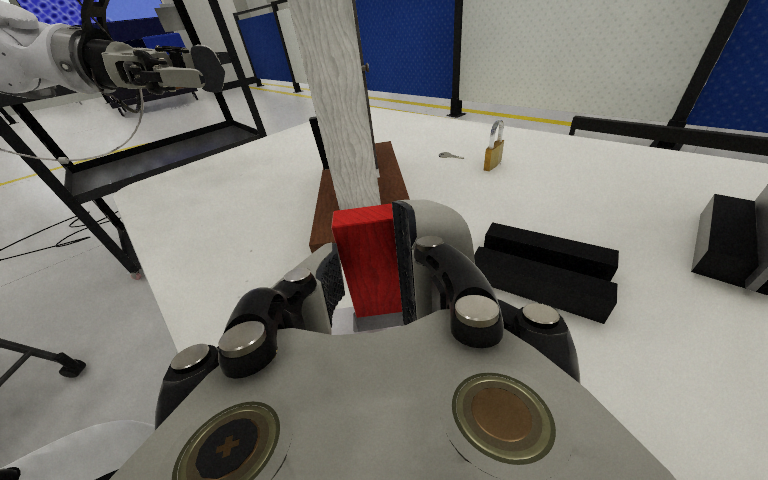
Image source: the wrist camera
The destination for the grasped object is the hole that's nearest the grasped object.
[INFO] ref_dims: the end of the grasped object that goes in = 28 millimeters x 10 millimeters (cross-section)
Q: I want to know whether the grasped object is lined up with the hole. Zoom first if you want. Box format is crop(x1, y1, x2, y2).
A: crop(280, 170, 490, 380)
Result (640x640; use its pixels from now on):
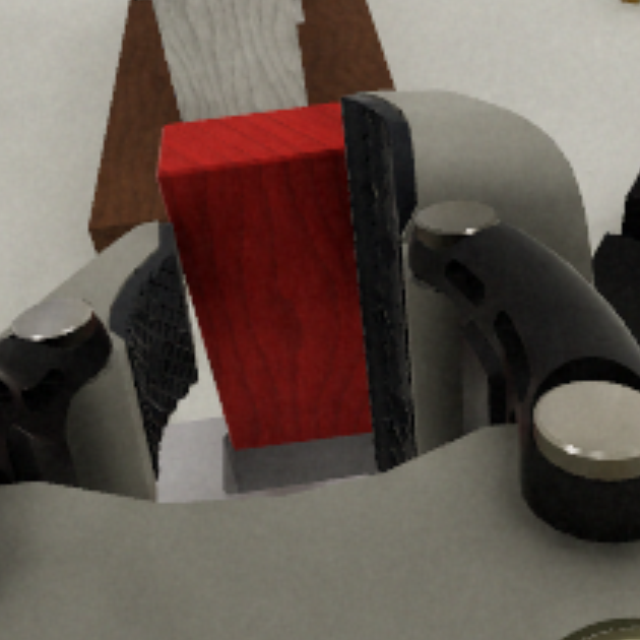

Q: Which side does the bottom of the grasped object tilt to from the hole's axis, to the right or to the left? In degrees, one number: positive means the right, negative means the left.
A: -1

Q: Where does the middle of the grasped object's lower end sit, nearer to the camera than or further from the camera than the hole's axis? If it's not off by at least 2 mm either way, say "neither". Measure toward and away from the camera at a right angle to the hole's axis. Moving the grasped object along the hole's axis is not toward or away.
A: further

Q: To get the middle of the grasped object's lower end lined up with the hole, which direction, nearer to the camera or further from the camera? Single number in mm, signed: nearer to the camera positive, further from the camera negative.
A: 2.7

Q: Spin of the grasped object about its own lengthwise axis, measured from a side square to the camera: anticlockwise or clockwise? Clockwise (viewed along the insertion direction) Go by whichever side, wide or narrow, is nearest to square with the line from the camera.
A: clockwise

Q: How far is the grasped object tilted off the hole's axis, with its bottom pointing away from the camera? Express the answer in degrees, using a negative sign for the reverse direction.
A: -1

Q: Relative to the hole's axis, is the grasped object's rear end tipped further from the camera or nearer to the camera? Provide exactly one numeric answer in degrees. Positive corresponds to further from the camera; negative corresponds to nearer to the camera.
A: 1
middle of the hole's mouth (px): (306, 451)
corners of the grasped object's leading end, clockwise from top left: (233, 431), (374, 413), (378, 434), (233, 453)
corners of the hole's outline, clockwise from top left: (222, 433), (383, 409), (395, 470), (223, 496)
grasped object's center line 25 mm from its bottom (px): (288, 341)
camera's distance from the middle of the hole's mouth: 17.4 cm
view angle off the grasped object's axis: 39 degrees
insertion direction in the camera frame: [0.12, 0.78, 0.62]
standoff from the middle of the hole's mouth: 2.0 mm
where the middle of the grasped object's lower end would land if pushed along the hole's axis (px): (306, 439)
